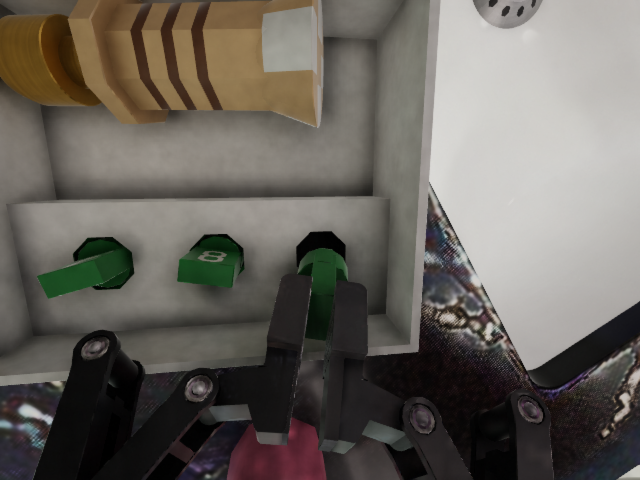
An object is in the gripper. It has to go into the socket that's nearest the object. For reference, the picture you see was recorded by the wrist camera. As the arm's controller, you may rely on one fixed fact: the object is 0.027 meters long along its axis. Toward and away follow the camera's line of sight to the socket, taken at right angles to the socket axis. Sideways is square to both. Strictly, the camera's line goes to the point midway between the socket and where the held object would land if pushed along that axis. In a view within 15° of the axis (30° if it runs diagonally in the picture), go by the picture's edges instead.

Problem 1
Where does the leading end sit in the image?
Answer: x=323, y=266

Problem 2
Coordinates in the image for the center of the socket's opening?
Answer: x=321, y=256

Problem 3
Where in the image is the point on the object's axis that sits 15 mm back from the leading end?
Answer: x=320, y=291

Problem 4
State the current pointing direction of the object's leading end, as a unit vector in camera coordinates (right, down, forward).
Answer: [0.06, -0.43, 0.90]

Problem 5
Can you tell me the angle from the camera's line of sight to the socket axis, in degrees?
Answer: 16

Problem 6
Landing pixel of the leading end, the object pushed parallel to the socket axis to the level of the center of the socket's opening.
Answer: x=321, y=263

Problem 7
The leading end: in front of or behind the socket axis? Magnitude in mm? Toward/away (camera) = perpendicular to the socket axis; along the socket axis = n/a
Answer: 2 mm behind

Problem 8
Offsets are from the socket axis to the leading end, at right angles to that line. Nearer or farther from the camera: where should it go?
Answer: nearer

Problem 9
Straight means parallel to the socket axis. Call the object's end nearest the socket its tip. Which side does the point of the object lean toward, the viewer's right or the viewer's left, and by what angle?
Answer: The viewer's right, 16°

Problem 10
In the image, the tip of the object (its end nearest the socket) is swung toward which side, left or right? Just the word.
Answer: right

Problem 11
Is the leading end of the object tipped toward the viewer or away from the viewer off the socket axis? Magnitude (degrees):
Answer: 8° toward

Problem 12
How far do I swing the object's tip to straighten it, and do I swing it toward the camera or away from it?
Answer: 8°, away from the camera

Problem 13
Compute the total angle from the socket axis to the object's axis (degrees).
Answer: 18
